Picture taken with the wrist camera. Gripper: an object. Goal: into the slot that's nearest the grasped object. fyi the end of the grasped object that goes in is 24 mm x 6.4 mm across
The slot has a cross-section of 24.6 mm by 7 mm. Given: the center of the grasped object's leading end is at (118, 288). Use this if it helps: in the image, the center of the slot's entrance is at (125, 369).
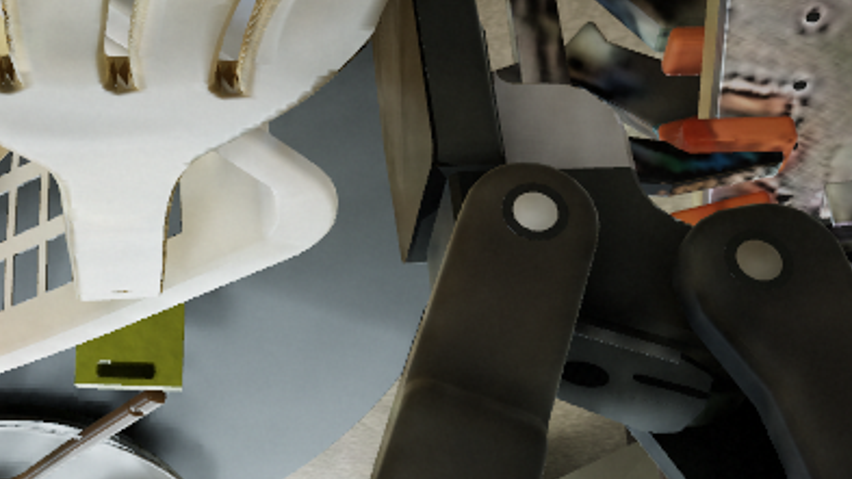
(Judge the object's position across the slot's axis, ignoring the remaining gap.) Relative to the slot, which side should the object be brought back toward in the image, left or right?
Left
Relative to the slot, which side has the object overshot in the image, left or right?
Right
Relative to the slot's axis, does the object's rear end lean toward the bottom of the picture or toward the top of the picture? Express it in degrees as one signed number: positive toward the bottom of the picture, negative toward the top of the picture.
-0.8
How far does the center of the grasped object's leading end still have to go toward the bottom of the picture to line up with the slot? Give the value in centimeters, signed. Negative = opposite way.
1.0
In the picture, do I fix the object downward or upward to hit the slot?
Fix it downward in the picture.
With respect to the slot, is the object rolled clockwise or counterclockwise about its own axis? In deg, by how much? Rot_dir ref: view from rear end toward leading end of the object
Counterclockwise, 5.0 deg
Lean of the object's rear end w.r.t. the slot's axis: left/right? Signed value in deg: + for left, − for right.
-2.1
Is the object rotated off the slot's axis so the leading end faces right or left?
Left
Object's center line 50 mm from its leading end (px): (120, 263)
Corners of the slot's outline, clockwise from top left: (96, 360), (155, 362), (155, 379), (95, 377)
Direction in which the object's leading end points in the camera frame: [-0.05, 0.19, 0.98]
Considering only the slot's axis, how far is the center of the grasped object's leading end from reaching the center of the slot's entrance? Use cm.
Can't tell exactly from nearly end-on: roughly 20.1 to 26.6 cm. A look from the side would settle it.
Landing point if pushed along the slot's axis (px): (132, 344)
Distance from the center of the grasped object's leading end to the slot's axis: 1.1 cm
